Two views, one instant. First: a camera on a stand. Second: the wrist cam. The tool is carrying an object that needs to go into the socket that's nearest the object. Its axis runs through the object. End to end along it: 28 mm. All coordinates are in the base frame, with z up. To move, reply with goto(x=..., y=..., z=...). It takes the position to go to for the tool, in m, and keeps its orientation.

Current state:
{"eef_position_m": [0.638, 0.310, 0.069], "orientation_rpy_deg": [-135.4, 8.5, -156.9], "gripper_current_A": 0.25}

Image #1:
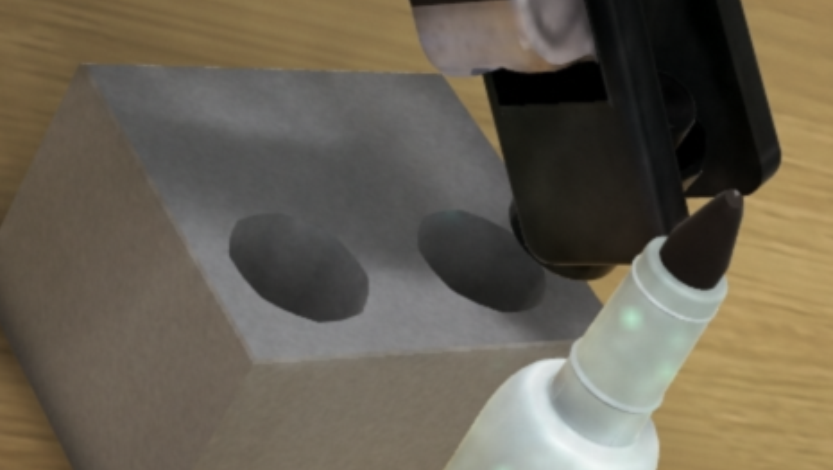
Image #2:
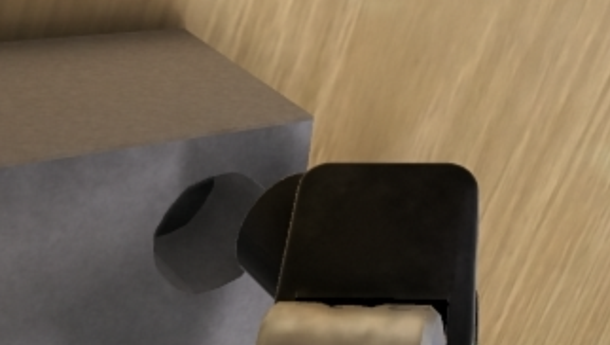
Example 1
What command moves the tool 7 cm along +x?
goto(x=0.708, y=0.310, z=0.069)
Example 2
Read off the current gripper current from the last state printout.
0.25 A
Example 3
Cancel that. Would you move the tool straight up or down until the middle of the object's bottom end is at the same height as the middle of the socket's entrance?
goto(x=0.638, y=0.310, z=0.060)
